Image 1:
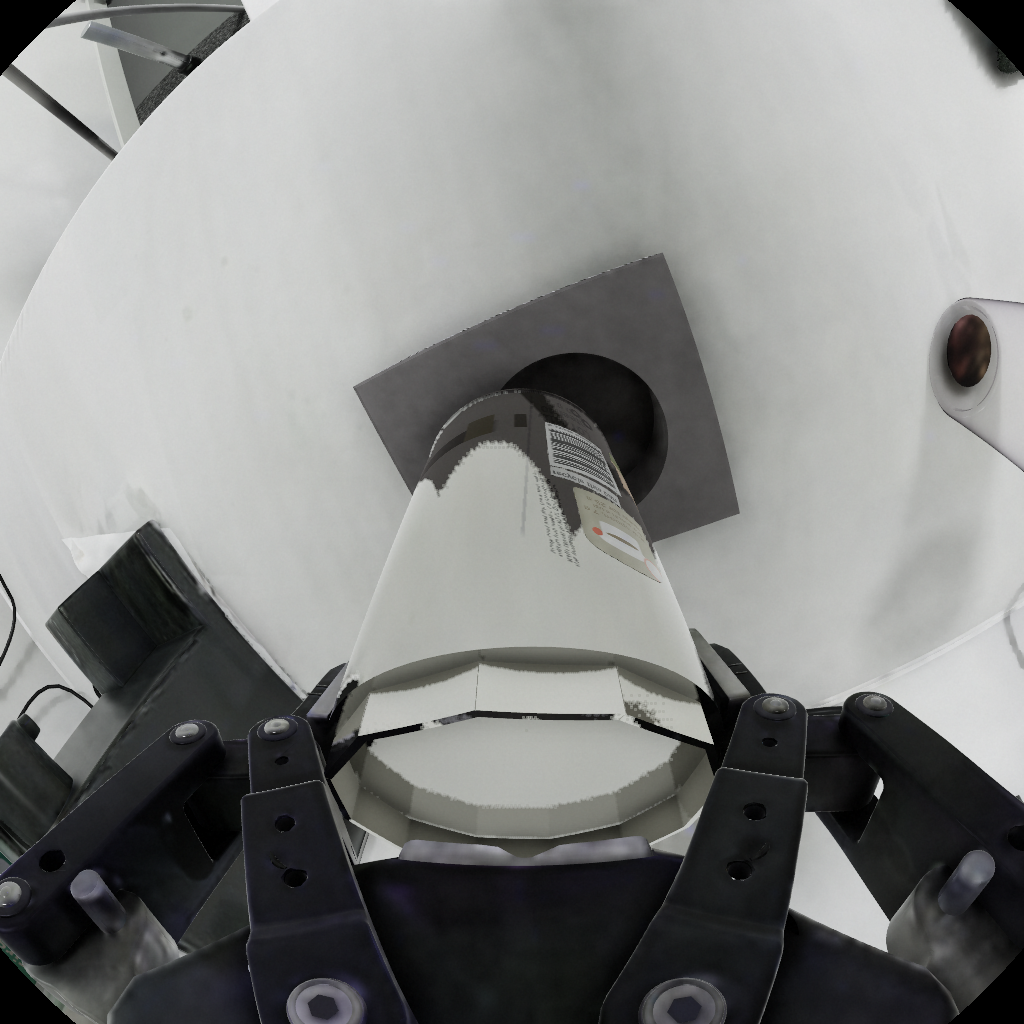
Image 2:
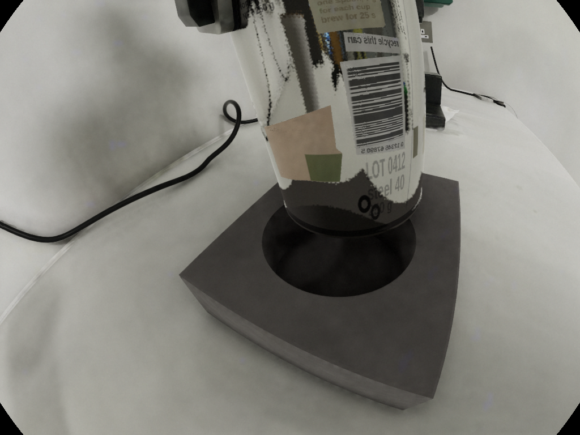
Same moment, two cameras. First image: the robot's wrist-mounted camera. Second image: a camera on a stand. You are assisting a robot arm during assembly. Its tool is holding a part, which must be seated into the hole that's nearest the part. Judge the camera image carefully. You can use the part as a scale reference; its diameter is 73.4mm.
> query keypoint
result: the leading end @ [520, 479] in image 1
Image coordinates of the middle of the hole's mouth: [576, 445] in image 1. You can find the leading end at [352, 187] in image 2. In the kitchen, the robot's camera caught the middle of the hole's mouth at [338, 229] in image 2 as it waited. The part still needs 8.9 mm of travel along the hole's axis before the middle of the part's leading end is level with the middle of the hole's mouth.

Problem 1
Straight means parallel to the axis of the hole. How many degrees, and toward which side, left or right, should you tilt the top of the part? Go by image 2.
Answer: 5 degrees, right

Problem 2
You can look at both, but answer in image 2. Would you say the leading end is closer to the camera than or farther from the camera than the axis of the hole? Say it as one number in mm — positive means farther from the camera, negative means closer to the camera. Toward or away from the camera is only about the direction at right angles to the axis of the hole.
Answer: 23

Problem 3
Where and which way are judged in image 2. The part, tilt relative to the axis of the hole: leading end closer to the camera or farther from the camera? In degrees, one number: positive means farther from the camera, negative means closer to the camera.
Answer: 3

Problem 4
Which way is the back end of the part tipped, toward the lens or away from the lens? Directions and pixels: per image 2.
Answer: Toward the lens

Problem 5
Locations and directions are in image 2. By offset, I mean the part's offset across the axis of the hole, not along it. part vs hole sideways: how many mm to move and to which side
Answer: 7 mm, left

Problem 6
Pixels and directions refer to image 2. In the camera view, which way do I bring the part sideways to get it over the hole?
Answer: To the left

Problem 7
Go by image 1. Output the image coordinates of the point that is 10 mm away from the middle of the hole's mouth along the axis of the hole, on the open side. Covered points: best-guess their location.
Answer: [576, 454]

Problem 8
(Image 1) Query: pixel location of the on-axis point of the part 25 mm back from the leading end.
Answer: [521, 511]

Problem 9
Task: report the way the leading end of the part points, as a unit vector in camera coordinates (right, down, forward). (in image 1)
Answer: [0.01, -0.50, 0.87]

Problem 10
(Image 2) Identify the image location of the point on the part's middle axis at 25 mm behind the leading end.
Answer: [347, 144]

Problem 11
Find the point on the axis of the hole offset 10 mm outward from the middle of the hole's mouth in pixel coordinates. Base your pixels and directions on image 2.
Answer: [338, 212]

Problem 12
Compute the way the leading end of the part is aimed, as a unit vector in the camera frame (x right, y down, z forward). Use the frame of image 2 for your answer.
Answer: [0.24, 0.74, 0.63]

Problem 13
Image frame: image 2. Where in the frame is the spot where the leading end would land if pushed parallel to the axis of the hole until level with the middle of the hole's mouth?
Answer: [352, 200]

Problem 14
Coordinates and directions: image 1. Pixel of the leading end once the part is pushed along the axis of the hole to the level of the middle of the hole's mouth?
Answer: [522, 470]
